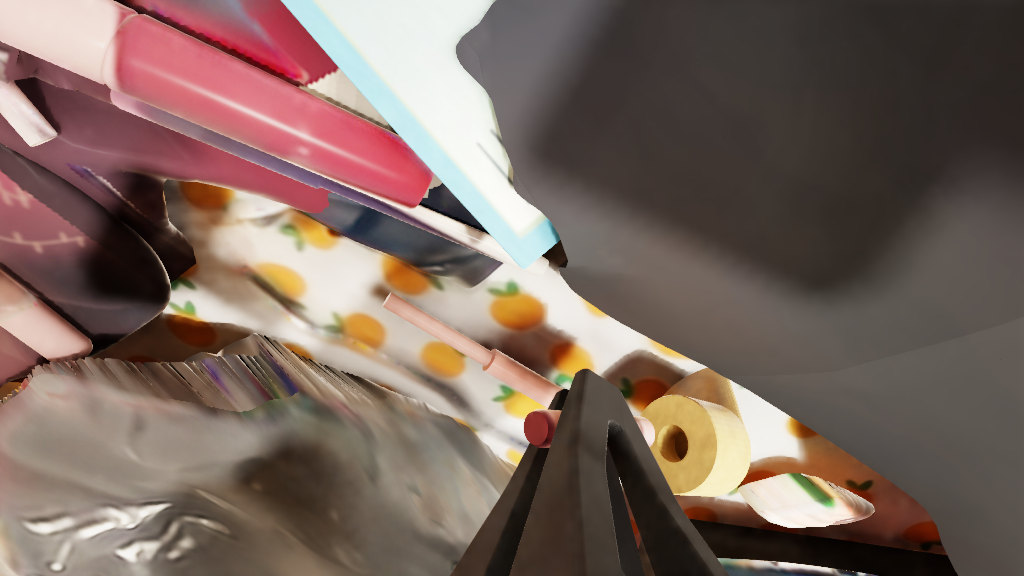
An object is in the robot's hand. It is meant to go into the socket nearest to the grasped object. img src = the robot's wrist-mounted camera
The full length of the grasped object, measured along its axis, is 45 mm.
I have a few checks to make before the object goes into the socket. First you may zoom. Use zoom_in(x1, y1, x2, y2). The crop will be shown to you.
zoom_in(620, 380, 730, 490)
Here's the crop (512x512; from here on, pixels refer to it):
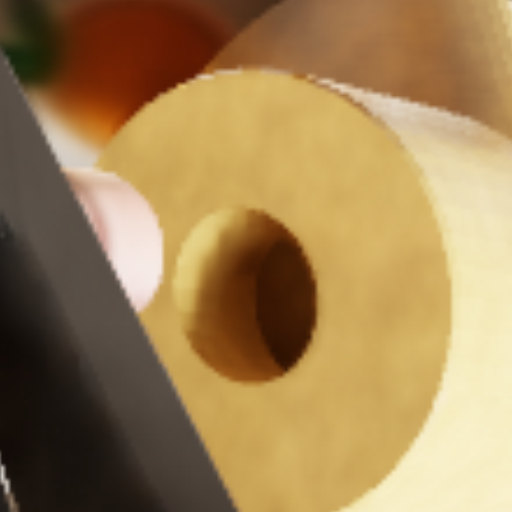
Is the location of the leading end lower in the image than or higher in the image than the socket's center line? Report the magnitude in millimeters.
higher, 1.6 mm
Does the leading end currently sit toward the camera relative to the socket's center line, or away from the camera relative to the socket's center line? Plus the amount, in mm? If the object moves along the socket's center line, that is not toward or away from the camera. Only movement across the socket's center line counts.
toward, 2.5 mm
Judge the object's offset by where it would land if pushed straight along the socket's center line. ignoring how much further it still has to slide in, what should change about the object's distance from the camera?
make it farther
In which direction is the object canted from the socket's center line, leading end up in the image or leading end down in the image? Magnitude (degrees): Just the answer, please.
up, 4°
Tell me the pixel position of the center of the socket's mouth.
x=244, y=294
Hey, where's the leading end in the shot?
x=102, y=245
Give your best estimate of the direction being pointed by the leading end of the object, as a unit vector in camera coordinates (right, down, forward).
[0.70, 0.20, 0.69]
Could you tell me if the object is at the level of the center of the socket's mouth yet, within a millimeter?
no
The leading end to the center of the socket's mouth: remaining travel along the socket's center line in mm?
20.1 mm
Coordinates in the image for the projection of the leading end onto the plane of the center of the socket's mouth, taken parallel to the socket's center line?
x=279, y=274
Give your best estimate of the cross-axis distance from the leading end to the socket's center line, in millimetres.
2.9 mm
